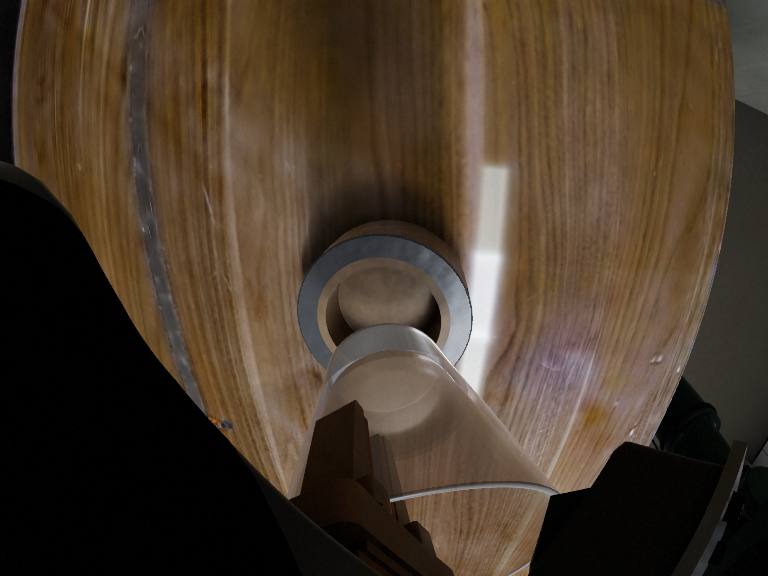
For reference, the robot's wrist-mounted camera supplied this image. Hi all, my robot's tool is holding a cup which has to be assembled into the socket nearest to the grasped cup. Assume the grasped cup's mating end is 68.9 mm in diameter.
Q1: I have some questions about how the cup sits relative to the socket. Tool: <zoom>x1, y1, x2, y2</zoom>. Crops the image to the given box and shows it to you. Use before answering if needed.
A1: <zoom>120, 120, 560, 560</zoom>
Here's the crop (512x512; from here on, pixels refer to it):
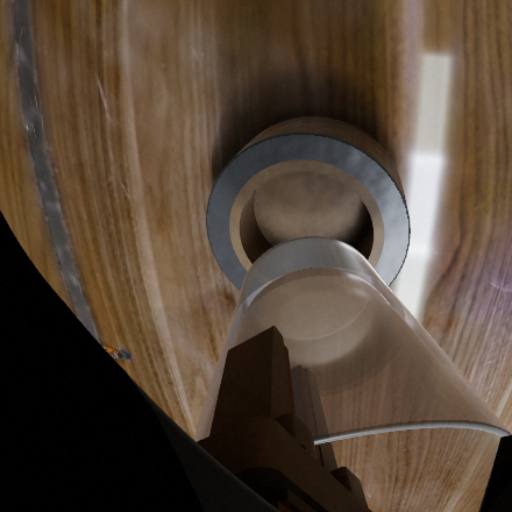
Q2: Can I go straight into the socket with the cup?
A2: Not yet. Swing the cup's tail end 14 deg to the left, pivoting on its leading end. Move the cup 8 mm to the left and 6 mm nearer to the camera. Then guide it straight in.
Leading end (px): (308, 292)
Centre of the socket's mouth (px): (305, 235)
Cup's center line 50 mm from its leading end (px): (325, 376)
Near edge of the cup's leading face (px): (324, 235)
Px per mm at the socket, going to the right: 1.9
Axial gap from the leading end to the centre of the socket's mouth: 40 mm
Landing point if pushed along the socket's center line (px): (318, 249)
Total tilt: 14 deg
